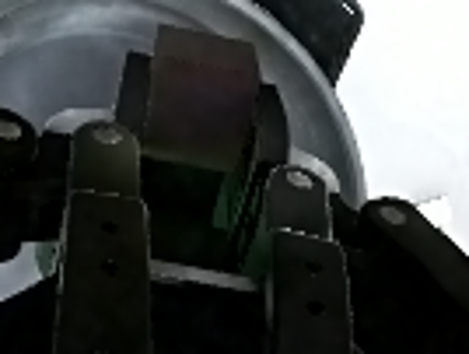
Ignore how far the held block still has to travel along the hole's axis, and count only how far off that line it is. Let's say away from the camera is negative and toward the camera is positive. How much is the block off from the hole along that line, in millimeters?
-11.7 mm
